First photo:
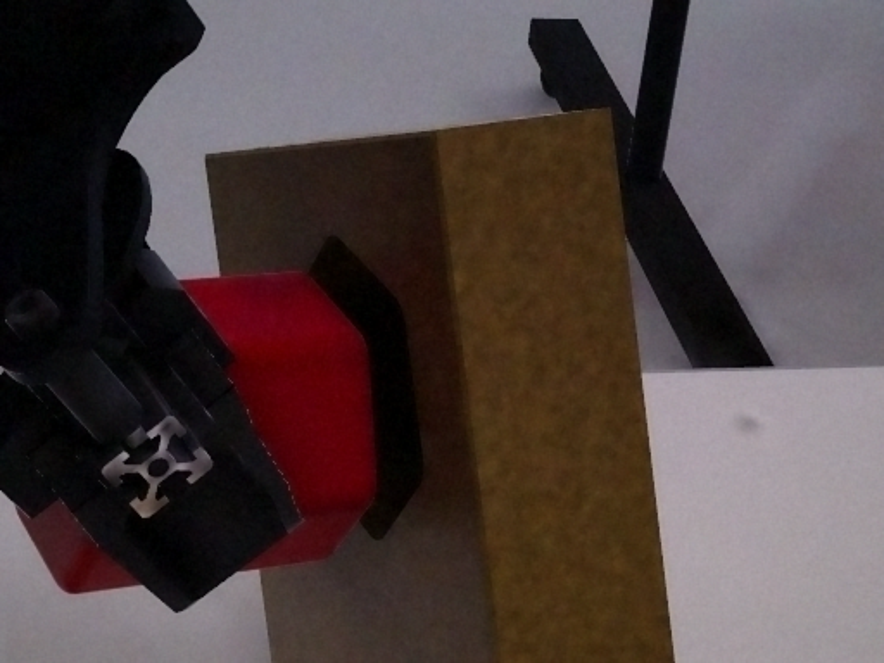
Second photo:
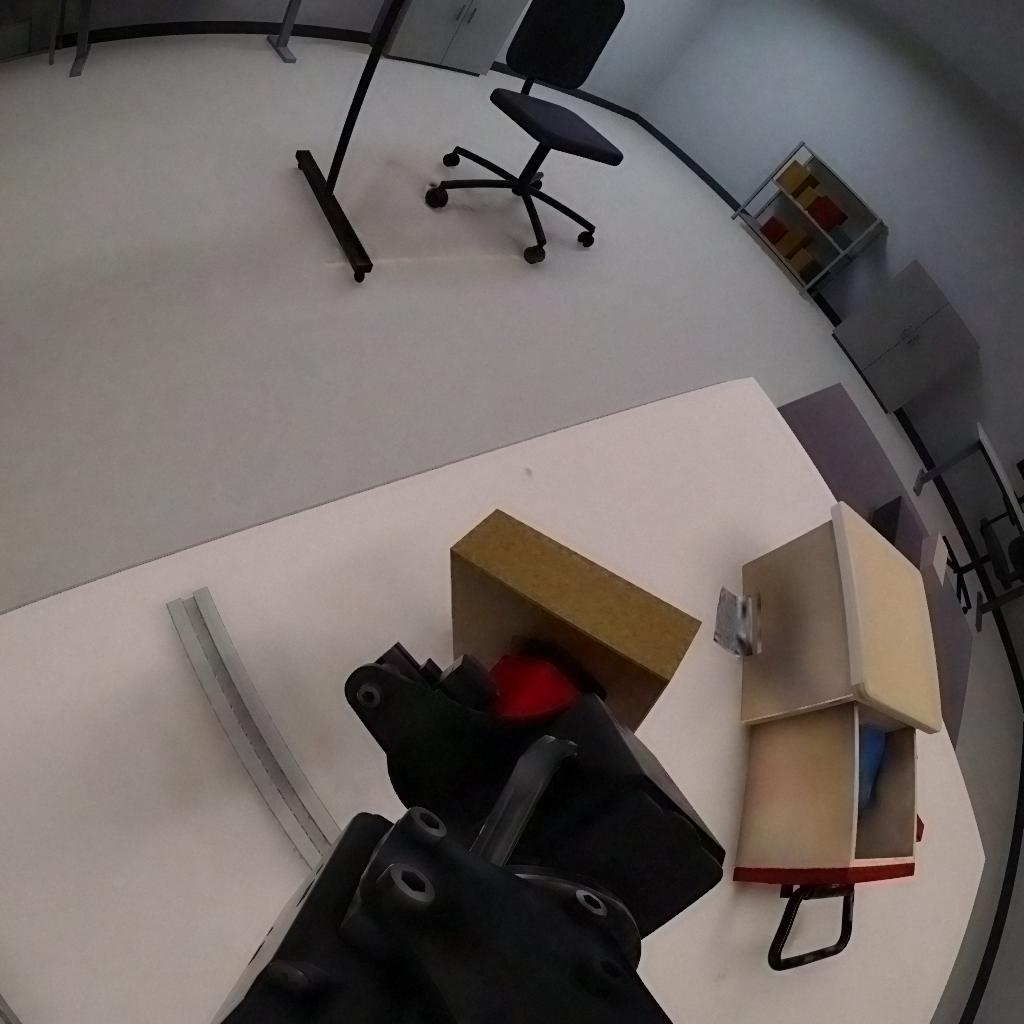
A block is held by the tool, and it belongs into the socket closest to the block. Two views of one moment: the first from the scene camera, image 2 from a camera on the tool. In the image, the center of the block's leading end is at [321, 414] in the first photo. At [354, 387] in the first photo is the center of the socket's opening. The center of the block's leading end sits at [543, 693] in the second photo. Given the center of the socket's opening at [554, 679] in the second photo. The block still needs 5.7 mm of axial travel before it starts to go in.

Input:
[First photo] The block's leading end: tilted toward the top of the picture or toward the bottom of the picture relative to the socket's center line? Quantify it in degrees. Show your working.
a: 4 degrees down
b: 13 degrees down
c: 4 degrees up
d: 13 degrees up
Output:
Leading end at [321, 414]
10 mm back along its center line: [259, 420]
If it were straight, that would be at [259, 425]
The difference has a component of 4.9 px toward the top of the picture
At about 6.85 px/mm, that's 4.9 / 6.85 = 0.7 mm
Its tail end leans asin(0.7 / 10) = 4° that way, so its leading end points toward the bottom of the picture
Final answer: a
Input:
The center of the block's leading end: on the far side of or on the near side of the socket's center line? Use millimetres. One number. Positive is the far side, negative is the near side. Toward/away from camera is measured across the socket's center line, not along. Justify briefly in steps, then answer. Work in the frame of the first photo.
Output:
The first photo: leading end at [321, 414], socket at [354, 387]
The second photo: leading end at [543, 693], socket at [554, 679]
Let g be the gap along the axis, d the offset away from the first photo's camera, and s the offset downward in the first photo
s ≈ 3.0 mm
In the first photo it looks 5.5 mm out along the axis: 0.92 g + 0.4 d = 5.5
In the second photo it looks 0.0 mm across the axis (right is positive): -0.95 d + 0.31 s = 0.0
Solving: g = 5.6 mm, d = 1.0 mm
Final answer: 1.0
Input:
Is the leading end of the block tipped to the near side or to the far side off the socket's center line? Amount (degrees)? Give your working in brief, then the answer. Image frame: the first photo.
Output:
If it were straight, the block would be seen about 67° from end-on
It's seen about 65° from end-on
Its tail end leans 67 - 65 = 2° to the near side, so its leading end points to the far side
Final answer: far side, 2 degrees
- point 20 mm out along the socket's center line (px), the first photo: [230, 410]
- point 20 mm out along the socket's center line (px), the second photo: [523, 718]
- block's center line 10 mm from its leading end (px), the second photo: [528, 711]
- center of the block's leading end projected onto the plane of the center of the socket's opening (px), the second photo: [551, 682]
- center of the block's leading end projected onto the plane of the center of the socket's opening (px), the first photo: [355, 407]
